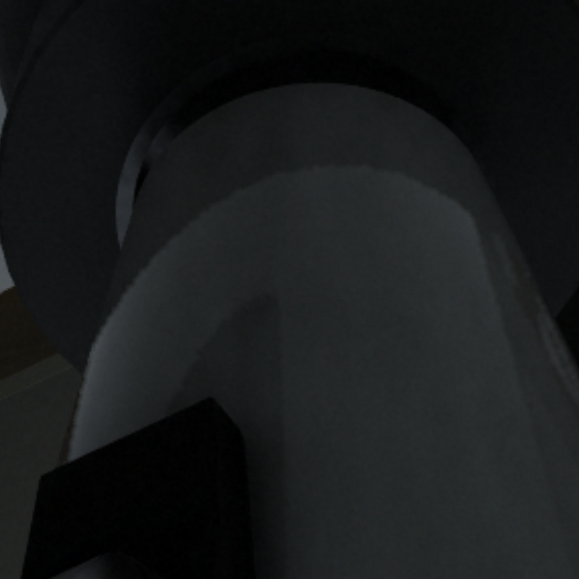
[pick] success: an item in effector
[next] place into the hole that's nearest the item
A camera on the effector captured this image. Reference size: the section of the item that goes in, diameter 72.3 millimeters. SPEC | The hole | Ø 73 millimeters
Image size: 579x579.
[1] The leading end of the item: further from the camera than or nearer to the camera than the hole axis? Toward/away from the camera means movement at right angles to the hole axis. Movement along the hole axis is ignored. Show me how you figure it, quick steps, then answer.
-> Leading end at (308, 246), hole at (304, 215)
Gap along the axis ≈ 18.3 mm
Pushed straight in, it lands at (297, 200)
Its miss has a component of 16.5 px nearer to the camera
Scale that way ≈ 4.09 px/mm
Offset = 16.5 / 4.09 = 4.0 mm
Final answer: nearer
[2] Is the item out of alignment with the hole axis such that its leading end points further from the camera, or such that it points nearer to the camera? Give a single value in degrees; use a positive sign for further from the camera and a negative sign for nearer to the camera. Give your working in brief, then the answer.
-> If it were straight, the item would be seen about 33° from end-on
It's seen about 35° from end-on
Its rear end leans 35 - 33 = 2° further from the camera, so its leading end points nearer to the camera
Final answer: -2
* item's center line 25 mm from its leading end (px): (314, 327)
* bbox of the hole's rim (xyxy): [133, 51, 478, 351]
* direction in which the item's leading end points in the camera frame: [0.08, -0.61, 0.79]
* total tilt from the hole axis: 6 deg
